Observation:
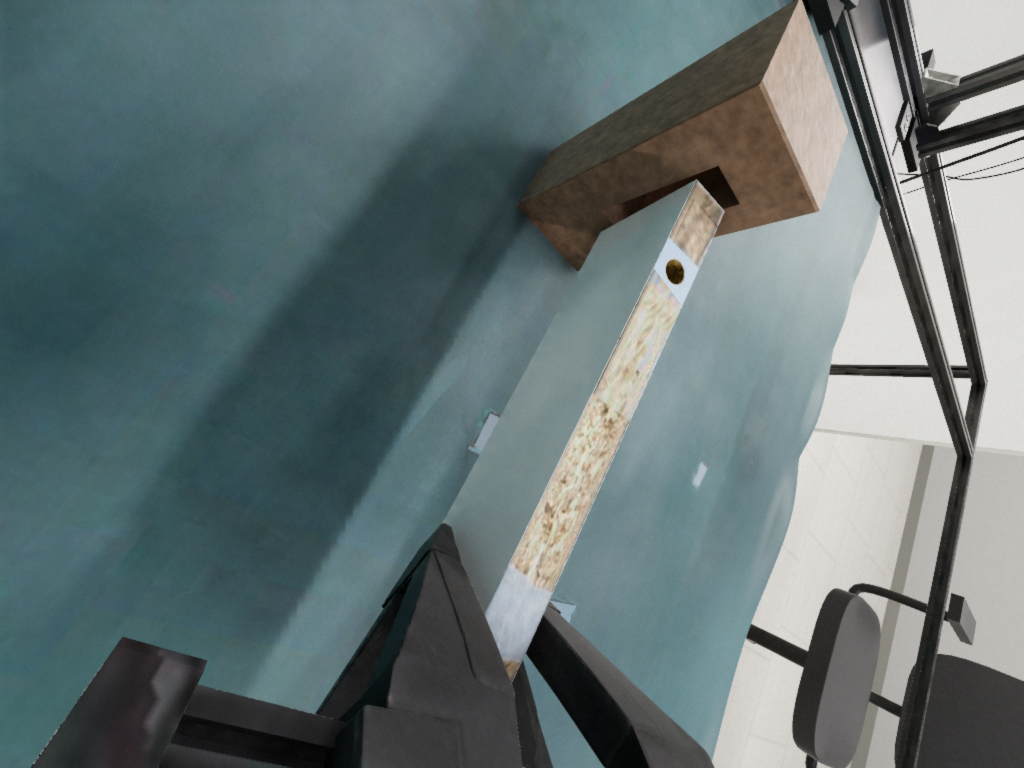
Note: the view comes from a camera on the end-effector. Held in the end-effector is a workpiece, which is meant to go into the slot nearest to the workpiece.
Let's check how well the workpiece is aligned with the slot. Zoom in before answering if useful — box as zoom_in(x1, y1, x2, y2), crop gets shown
zoom_in(300, 90, 920, 710)
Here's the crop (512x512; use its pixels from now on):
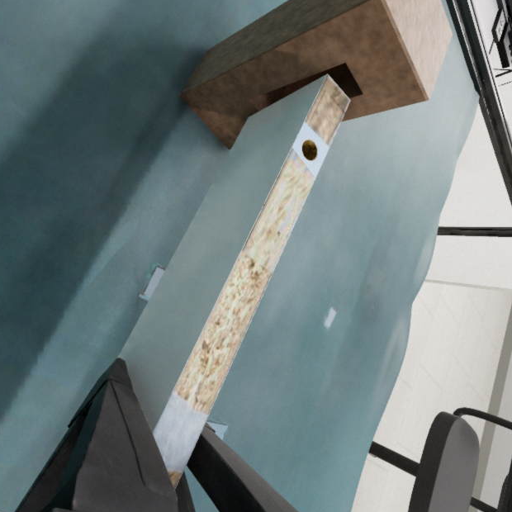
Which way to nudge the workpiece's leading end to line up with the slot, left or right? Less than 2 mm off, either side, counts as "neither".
neither
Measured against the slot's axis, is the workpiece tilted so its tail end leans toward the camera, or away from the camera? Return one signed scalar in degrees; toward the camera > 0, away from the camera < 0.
-1
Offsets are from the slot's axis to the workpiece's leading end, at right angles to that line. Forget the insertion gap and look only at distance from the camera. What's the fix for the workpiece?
Move it toward the camera.
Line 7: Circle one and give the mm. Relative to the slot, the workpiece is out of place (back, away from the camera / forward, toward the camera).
Back, away from the camera, 1.9 mm
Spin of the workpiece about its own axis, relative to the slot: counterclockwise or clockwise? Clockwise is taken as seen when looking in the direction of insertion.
Counterclockwise
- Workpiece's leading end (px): [293, 109]
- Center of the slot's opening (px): [300, 97]
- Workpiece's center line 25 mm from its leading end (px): [273, 149]
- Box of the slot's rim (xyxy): [249, 62, 363, 122]
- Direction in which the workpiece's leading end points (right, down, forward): [0.46, -0.85, 0.26]
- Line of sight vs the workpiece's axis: 49°
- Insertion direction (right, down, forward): [0.46, -0.84, 0.28]
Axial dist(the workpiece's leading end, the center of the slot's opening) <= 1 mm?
No
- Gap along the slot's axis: 6.9 mm
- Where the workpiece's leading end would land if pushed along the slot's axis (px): [298, 99]
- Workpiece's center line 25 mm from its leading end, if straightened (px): [273, 149]
